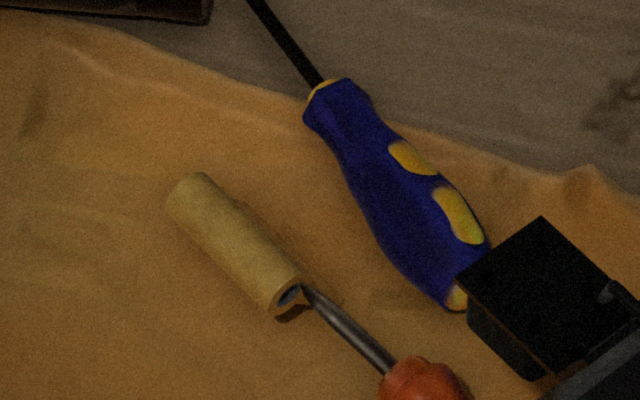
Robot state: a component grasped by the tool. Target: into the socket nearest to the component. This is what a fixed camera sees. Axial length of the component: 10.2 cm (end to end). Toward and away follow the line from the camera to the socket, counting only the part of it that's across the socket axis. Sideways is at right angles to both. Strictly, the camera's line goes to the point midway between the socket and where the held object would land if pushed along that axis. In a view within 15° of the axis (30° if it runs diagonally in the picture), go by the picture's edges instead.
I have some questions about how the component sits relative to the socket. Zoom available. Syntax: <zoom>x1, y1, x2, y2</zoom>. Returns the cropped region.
<zoom>260, 210, 400, 350</zoom>
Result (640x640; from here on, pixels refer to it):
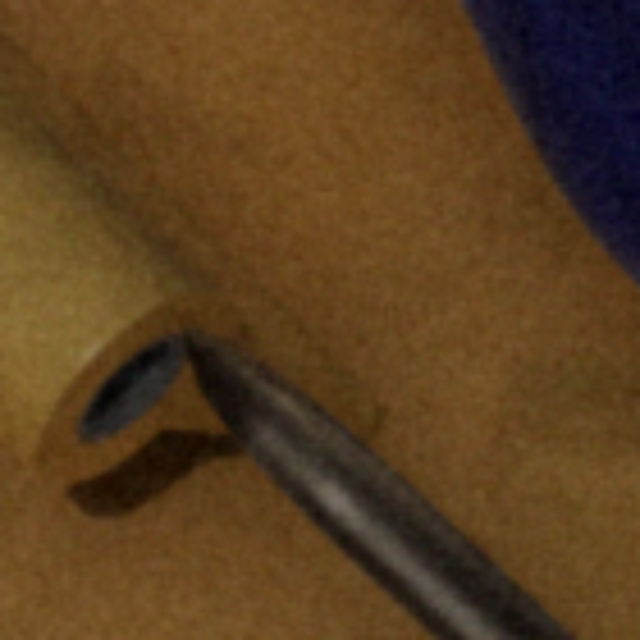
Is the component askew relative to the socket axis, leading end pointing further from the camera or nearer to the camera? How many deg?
1° further
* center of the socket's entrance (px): x=132, y=388
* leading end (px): x=186, y=331
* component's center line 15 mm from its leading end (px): x=348, y=493
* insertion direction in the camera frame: [-0.66, -0.63, 0.41]
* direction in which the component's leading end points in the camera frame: [-0.65, -0.63, 0.42]
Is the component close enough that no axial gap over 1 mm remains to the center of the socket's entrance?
yes
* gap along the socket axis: 0.3 mm
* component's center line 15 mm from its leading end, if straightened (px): x=349, y=493
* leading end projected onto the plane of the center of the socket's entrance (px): x=183, y=328
